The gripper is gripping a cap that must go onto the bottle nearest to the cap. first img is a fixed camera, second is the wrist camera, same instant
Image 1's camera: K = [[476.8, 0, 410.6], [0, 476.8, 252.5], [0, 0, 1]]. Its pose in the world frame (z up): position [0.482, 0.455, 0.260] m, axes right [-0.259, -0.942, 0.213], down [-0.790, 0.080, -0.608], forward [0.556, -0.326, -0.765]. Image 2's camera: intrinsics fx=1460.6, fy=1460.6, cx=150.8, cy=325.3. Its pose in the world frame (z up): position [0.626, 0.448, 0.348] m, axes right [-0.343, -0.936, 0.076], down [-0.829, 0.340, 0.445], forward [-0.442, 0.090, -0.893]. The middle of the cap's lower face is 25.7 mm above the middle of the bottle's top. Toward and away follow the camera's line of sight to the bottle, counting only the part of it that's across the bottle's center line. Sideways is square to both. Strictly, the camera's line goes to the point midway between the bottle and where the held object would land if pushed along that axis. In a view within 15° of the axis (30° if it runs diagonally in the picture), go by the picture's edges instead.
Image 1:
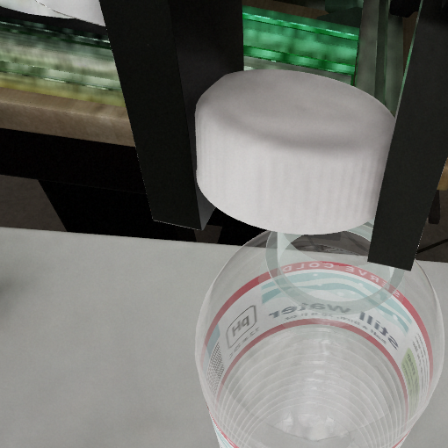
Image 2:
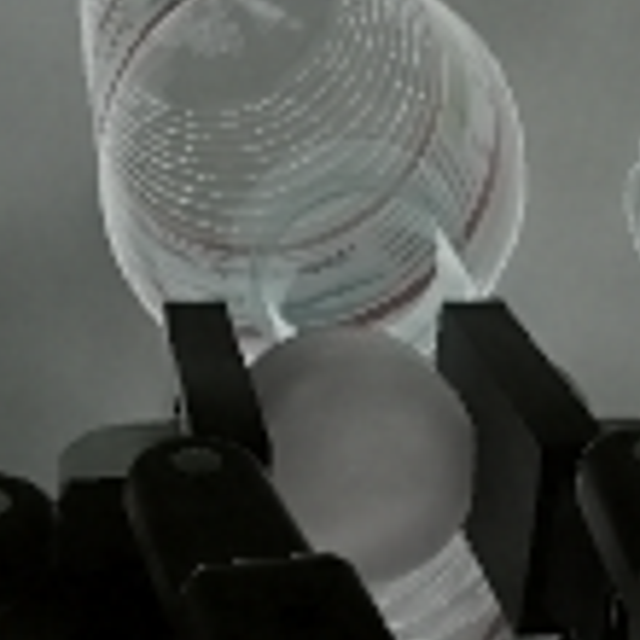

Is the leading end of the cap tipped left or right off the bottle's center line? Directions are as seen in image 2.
left

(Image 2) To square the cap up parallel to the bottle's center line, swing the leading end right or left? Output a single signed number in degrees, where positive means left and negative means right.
-4.8
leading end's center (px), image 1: (297, 177)

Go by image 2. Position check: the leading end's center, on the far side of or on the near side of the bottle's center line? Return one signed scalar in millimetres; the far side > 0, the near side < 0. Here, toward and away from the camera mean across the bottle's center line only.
+4.4

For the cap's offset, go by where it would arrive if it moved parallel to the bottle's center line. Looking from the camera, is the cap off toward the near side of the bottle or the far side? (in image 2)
Far side
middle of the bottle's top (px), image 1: (338, 251)
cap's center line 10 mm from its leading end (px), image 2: (355, 473)
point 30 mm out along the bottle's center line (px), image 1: (357, 132)
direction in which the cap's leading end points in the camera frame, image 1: [-0.22, 0.76, 0.61]
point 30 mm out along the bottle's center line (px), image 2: (415, 397)
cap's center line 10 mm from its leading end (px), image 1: (302, 114)
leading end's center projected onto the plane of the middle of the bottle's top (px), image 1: (293, 275)
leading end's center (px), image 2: (337, 442)
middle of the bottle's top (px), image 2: (359, 281)
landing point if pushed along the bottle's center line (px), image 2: (299, 339)
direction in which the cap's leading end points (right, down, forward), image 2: [-0.07, -0.24, 0.97]

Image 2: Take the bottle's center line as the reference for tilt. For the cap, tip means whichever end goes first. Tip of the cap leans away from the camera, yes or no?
Yes

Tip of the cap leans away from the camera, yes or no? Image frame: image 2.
Yes
